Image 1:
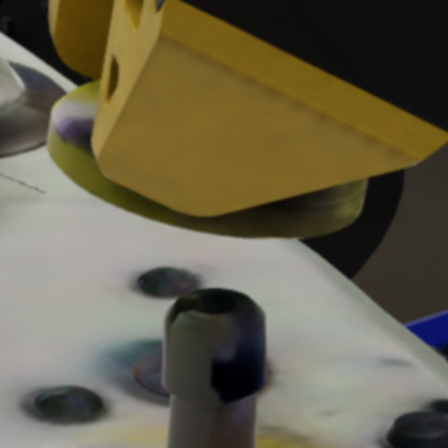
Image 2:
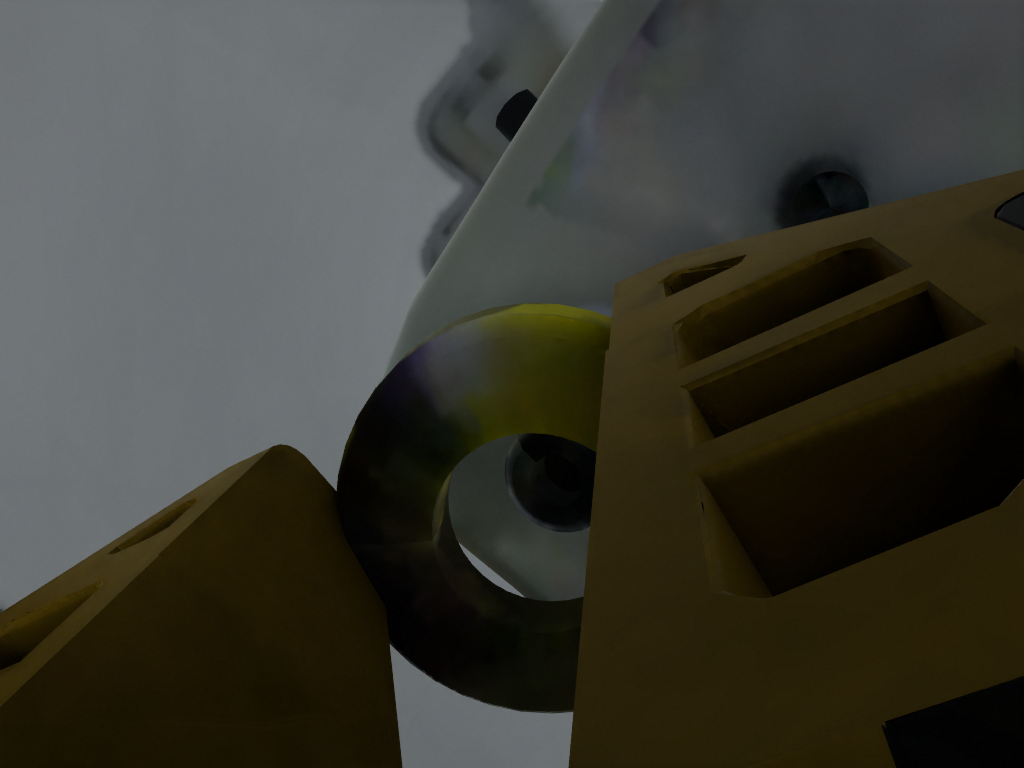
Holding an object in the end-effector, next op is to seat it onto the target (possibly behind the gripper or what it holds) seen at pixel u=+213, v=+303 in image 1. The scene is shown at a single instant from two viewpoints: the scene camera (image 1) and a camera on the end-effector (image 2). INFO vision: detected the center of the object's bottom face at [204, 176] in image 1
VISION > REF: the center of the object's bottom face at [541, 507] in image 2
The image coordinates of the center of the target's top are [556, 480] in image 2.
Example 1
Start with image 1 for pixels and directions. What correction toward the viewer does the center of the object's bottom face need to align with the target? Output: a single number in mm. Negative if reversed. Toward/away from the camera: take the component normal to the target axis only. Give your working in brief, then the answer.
Image 1: leading end at [204, 176], target at [213, 303]
Image 2: leading end at [541, 507], target at [556, 480]
Let g be the gap along the axis, d the offset away from image 1's camera, and s the offset to the right in image 1
s ≈ -1.1 mm
In image 1 it looks 14.6 mm out along the axis: 0.9 g + 0.44 d = 14.6
In image 2 it looks 2.7 mm out along the axis: 0.32 g - 0.75 d + 0.58 s = 2.7
Solving: g = 15.2 mm, d = 2.0 mm
Answer: 2.0
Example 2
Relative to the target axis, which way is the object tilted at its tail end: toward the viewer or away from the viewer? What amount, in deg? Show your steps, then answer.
Leading end at [204, 176]
10 mm back along its center line: [219, 97]
If it were straight, that would be at [204, 97]
The difference has a component of 1.3 px away from the viewer
At about 3.53 px/mm, that's 1.3 / 3.53 = 0.4 mm
Its tail end leans asin(0.4 / 10) = 2° that way, so its leading end points toward the viewer
Answer: Away, 2°
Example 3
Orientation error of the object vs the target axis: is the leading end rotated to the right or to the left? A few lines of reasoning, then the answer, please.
Leading end at [204, 176]
10 mm back along its center line: [219, 97]
If it were straight, that would be at [204, 97]
The difference has a component of 15.2 px to the right
At about 8.76 px/mm, that's 15.2 / 8.76 = 1.7 mm
Its tail end leans asin(1.7 / 10) = 10° that way, so its leading end points to the left
Answer: Left
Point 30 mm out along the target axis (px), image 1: [214, 66]
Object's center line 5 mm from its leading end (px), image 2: [534, 533]
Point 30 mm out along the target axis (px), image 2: [480, 581]
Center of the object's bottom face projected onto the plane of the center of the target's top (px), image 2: [572, 465]
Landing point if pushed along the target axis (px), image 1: [204, 296]
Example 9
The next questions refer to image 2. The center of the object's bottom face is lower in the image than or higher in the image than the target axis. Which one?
Higher
